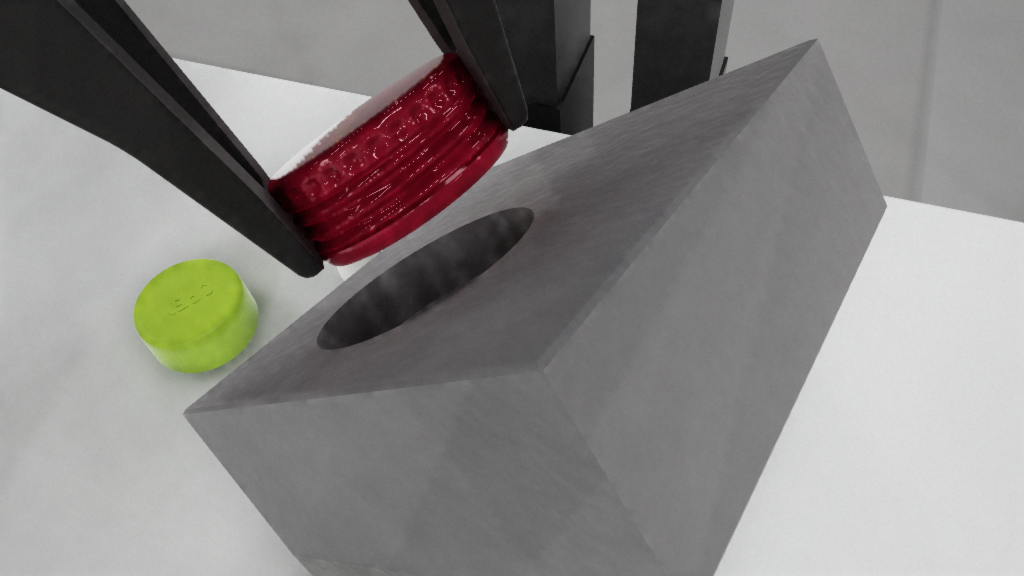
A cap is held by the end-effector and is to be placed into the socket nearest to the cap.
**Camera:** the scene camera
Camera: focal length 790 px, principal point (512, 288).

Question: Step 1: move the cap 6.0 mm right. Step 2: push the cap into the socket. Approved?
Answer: No. That move goes the wrong way. Swing the cap's tail end 5° right and 3° farther from the camera, pivoting on its leading end. Move the cap 6.0 mm left. Then guide it straight in.
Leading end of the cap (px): (419, 199)
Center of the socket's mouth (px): (424, 274)
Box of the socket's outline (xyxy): [317, 207, 533, 349]
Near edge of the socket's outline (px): (439, 303)
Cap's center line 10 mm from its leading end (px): (384, 151)
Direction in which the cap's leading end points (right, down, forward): [0.54, 0.76, 0.35]
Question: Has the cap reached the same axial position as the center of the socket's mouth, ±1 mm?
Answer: No
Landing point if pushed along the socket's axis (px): (453, 255)
